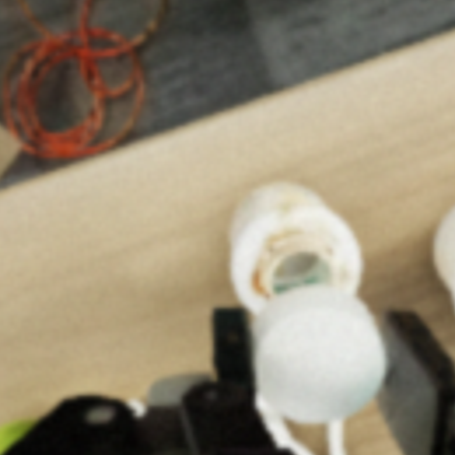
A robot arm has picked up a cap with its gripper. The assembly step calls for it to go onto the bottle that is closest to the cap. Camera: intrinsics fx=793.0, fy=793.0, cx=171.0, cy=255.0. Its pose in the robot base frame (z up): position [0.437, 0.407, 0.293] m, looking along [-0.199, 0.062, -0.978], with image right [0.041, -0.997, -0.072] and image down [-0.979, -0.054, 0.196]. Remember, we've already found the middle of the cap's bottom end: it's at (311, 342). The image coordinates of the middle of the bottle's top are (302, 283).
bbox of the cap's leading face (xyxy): [247, 283, 376, 397]
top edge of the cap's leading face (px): (315, 283)
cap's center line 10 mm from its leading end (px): (318, 366)
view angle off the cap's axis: 30°
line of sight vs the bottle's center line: 14°
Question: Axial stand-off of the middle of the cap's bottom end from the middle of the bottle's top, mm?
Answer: Hard to tell from nearly end-on: about 61 to 86 mm. A look from the side would help.
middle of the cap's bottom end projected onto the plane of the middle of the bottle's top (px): (287, 269)
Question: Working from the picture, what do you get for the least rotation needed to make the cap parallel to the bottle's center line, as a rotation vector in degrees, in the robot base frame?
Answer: [-3, 11, 0]
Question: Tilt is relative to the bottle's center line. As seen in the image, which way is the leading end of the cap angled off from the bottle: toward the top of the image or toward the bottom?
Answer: top
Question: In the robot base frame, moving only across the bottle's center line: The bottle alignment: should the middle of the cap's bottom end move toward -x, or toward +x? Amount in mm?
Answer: -x, 4 mm
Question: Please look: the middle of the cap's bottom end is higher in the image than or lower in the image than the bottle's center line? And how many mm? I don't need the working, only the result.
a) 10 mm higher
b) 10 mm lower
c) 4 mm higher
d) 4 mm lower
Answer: c
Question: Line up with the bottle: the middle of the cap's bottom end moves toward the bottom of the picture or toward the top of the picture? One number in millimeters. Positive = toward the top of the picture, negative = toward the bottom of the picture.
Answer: -4
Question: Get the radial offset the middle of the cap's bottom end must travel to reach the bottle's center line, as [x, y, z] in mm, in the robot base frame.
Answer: [-3.8, -4.8, 0.0]
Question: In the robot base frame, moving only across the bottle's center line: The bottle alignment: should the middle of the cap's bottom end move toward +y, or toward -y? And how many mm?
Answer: -y, 5 mm
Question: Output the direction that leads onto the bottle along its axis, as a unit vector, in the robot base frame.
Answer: [0.00, 0.00, -1.00]
